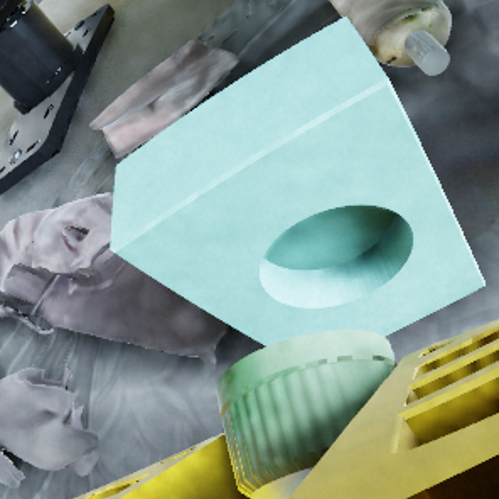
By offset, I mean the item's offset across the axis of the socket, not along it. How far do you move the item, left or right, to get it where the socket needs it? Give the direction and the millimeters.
11.3 mm right
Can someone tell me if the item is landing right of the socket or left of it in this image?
It's landing left of it.
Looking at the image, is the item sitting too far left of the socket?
Yes
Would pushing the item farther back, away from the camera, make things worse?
No
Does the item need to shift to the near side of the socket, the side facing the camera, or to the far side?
far
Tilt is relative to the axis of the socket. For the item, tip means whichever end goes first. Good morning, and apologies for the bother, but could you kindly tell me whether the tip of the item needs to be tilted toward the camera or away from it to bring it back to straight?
Away
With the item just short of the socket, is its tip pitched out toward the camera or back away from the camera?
Out toward the camera
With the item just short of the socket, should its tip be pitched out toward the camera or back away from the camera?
Back away from the camera
